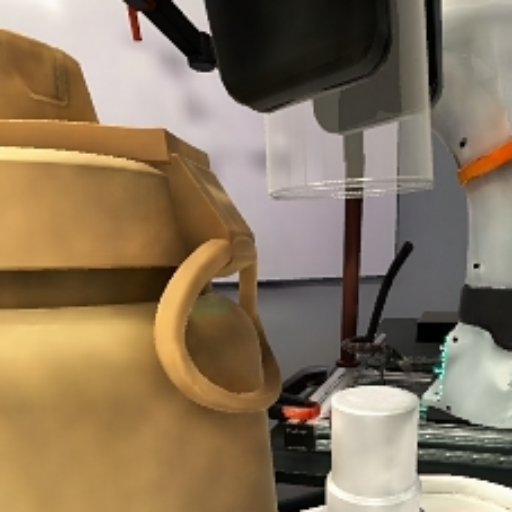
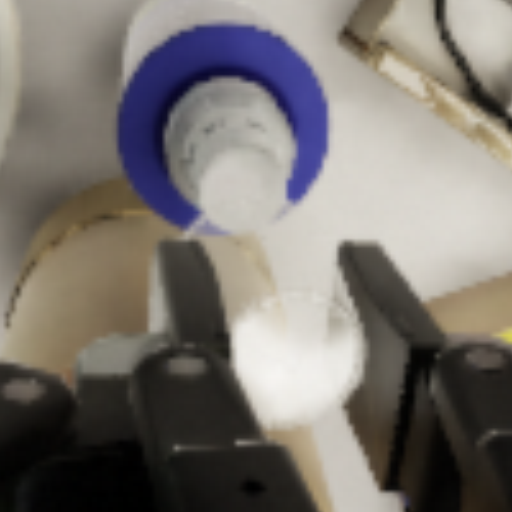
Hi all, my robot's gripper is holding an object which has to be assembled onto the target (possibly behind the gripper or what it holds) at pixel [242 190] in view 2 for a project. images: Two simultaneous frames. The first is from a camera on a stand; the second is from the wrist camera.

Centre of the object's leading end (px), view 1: [350, 193]
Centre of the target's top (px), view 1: [374, 397]
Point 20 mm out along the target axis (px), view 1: [376, 289]
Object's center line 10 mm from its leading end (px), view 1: [346, 118]
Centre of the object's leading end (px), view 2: [252, 276]
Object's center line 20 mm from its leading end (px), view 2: [274, 324]
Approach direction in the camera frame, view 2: [0.10, -0.21, 0.97]
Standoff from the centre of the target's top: 34.8 mm
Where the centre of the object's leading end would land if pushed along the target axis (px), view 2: [236, 215]
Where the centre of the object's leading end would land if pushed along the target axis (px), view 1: [353, 393]
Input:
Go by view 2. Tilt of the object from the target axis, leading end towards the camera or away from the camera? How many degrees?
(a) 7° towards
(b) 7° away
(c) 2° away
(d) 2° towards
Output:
d
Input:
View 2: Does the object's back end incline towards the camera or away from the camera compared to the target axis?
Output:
Away
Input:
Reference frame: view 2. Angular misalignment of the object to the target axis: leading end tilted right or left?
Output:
Left
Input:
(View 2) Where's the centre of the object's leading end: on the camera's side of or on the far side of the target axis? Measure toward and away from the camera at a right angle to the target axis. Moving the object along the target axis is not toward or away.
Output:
Far side
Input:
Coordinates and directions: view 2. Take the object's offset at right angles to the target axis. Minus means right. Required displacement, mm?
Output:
-2.3 mm
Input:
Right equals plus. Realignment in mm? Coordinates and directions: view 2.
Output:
2.3 mm
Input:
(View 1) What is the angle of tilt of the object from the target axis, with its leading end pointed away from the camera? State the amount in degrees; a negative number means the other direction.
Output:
4
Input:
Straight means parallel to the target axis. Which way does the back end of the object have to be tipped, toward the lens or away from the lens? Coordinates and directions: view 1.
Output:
Away from the lens
